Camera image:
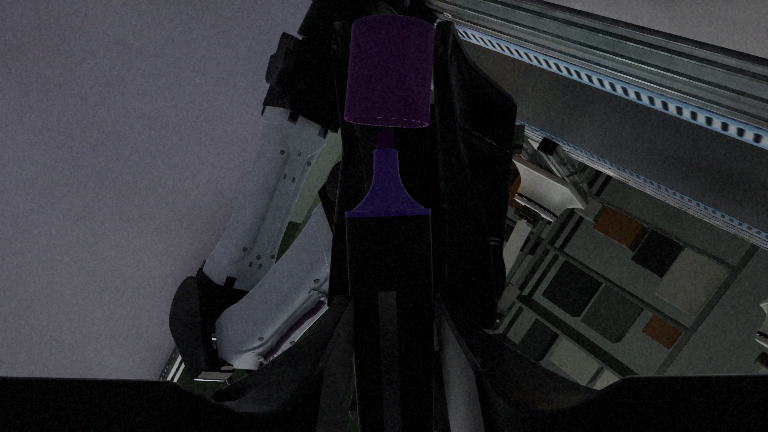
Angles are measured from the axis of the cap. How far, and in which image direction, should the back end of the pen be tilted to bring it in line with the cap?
7° to the left
